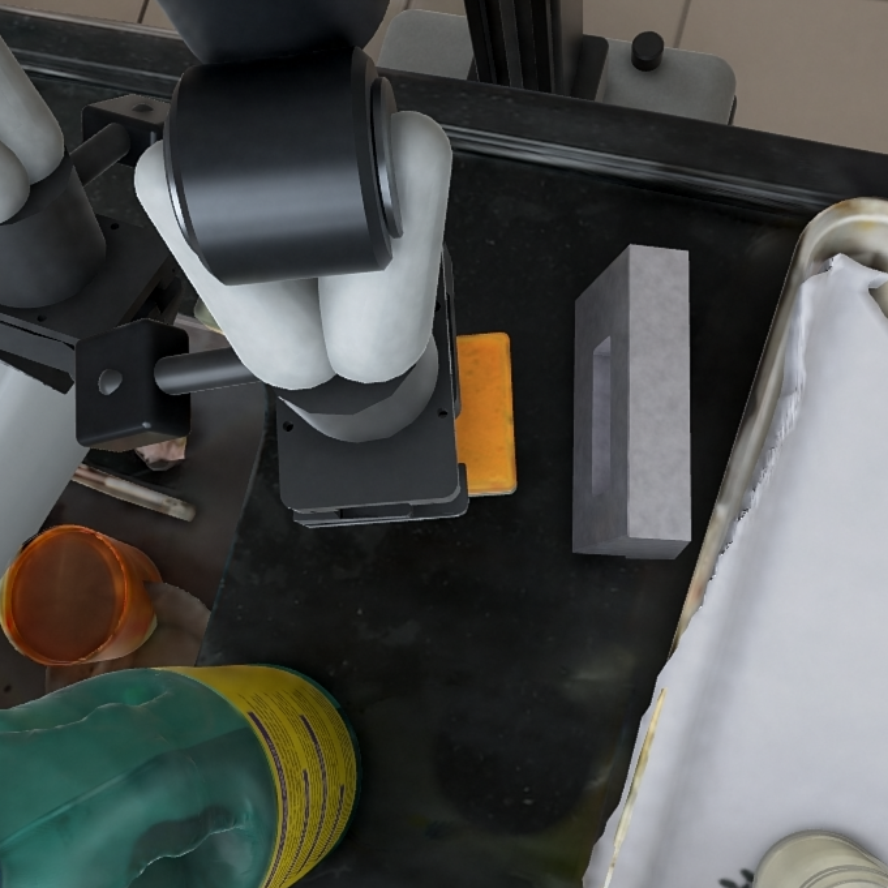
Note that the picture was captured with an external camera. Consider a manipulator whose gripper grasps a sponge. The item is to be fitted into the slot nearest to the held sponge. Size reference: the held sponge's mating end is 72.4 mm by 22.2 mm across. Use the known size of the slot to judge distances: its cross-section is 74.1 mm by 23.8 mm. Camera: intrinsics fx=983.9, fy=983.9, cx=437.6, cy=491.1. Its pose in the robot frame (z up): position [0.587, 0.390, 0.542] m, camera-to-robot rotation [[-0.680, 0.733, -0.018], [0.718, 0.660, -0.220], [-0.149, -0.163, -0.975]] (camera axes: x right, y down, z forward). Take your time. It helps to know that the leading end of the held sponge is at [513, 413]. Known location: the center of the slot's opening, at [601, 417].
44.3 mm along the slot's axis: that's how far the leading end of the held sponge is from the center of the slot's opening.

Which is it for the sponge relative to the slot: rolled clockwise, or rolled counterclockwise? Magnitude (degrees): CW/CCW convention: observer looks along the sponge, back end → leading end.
clockwise, 1 degree
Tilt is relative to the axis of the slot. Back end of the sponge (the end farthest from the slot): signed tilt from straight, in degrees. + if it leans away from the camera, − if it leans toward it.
14°
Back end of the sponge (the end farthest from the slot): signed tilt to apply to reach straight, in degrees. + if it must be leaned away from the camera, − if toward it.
-14°
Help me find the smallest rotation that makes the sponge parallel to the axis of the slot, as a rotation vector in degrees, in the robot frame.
[-11, -12, -4]
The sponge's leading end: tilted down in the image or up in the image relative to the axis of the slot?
up
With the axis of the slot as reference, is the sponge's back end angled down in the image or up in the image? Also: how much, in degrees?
down, 8 degrees
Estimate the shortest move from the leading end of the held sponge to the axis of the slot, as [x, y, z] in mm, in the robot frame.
[-1.0, -2.8, -3.9]
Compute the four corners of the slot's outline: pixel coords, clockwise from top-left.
[593, 349], [610, 334], [610, 490], [591, 497]
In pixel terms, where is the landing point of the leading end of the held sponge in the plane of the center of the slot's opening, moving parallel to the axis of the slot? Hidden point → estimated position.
[604, 420]
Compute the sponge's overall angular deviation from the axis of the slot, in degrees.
17 degrees
